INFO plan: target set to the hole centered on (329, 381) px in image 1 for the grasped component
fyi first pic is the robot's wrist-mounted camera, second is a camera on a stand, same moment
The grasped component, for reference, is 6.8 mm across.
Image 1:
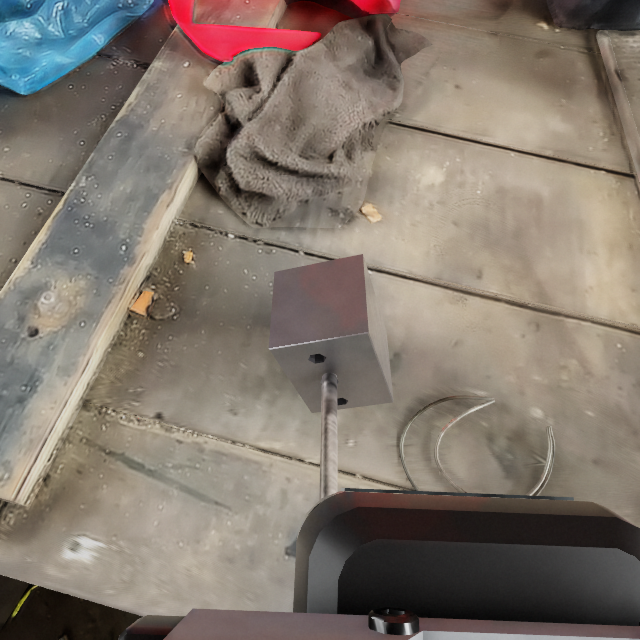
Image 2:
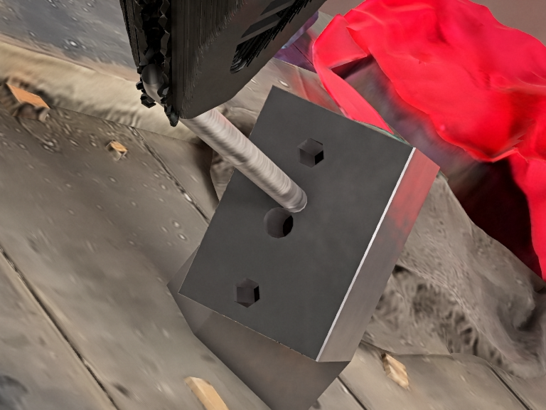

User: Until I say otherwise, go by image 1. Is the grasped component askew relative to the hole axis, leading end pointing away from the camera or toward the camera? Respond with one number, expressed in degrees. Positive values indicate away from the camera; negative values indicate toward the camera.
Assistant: 5
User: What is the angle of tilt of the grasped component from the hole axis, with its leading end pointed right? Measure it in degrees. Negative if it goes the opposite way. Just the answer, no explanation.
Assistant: 1
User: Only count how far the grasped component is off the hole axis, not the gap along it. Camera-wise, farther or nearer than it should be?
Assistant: Nearer
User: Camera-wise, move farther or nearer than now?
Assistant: Farther
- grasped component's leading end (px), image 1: [329, 377]
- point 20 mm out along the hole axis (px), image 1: [330, 421]
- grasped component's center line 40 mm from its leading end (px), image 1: [328, 460]
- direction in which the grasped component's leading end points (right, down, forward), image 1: [0.02, -0.74, 0.67]
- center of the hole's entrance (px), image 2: [278, 222]
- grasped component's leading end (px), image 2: [294, 199]
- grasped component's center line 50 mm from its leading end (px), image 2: [251, 162]
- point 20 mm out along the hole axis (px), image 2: [258, 216]
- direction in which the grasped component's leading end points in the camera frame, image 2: [0.21, 0.17, 0.96]
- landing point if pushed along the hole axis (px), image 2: [296, 200]
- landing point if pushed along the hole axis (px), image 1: [329, 373]
